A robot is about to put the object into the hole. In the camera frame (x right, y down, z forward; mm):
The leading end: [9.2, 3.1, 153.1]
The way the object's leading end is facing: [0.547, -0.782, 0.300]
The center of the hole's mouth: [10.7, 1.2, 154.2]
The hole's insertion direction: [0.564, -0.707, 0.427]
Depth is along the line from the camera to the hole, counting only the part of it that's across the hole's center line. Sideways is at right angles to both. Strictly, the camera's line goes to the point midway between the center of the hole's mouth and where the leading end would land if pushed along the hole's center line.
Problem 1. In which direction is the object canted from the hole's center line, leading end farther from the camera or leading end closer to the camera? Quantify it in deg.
8° closer
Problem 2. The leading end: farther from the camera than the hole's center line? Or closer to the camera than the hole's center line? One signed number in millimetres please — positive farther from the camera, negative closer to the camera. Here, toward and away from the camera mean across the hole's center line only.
0.1
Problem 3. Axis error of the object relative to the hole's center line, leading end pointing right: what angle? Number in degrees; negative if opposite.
-3
